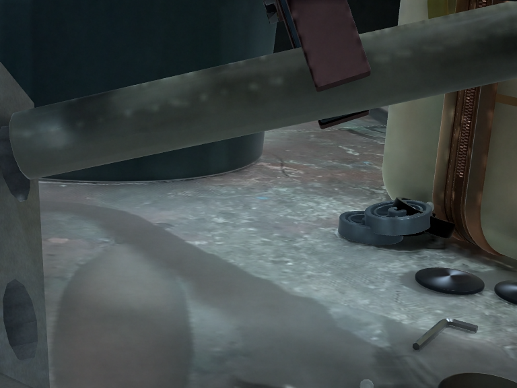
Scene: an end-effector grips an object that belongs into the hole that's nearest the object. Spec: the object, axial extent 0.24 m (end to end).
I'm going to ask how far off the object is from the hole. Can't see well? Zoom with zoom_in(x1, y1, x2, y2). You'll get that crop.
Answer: zoom_in(0, 20, 290, 310)
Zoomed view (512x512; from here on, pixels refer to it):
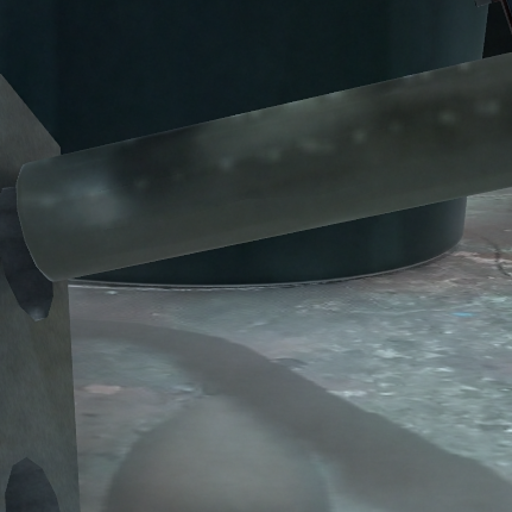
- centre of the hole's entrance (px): [25, 253]
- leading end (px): [37, 223]
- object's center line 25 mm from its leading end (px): [143, 200]
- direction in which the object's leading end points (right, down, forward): [-0.98, 0.21, 0.08]
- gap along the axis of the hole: 3 mm
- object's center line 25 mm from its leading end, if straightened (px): [143, 200]
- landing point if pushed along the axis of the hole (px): [22, 226]
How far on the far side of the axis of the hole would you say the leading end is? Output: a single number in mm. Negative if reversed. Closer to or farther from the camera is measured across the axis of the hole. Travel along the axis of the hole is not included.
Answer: 2
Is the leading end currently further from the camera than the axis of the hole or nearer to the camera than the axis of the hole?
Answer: further
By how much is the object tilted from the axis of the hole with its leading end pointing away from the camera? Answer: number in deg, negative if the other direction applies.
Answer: 0.1
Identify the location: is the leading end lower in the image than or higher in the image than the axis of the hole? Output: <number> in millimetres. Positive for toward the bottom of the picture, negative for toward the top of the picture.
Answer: -6
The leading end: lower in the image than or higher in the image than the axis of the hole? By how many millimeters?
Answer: 6 mm higher
